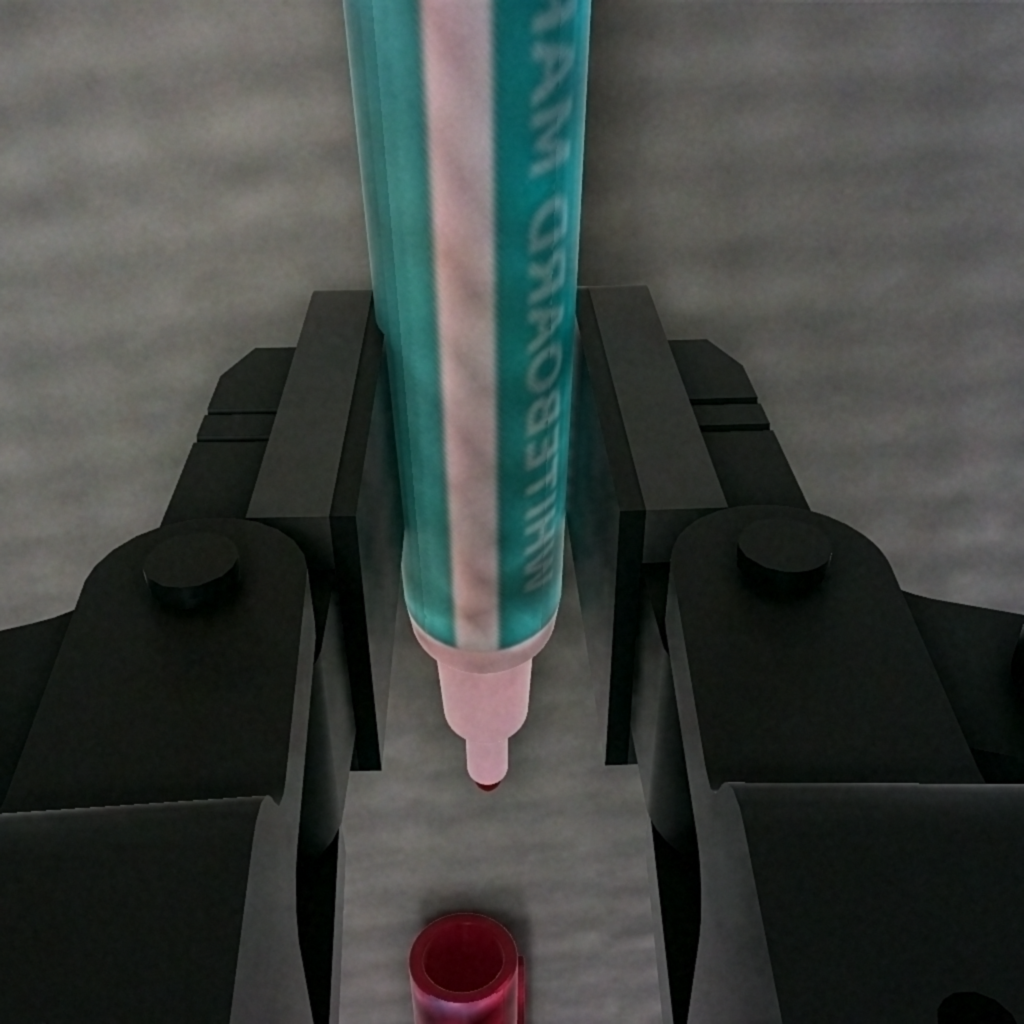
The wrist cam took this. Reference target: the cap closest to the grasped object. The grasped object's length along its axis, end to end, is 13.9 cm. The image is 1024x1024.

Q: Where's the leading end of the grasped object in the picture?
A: [488, 785]
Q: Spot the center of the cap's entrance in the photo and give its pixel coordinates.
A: [463, 955]
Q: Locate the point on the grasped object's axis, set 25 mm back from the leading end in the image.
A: [485, 678]
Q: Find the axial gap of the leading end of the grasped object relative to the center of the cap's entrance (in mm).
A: 30
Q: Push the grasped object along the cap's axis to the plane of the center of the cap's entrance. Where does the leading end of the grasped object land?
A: [492, 939]
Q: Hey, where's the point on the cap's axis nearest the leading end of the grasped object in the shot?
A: [455, 800]
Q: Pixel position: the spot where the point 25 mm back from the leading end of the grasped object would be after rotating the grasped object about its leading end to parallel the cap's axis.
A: [483, 631]
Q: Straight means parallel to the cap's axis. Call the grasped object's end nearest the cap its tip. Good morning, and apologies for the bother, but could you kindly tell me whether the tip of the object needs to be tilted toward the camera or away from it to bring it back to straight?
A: Toward
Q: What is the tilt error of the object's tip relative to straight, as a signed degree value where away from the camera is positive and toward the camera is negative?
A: +17°
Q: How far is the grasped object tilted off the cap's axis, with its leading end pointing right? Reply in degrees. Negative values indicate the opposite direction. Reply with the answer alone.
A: 0
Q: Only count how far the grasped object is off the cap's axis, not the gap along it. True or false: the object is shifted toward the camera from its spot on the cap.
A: False
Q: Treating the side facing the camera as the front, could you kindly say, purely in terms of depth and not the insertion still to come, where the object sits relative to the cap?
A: Behind it
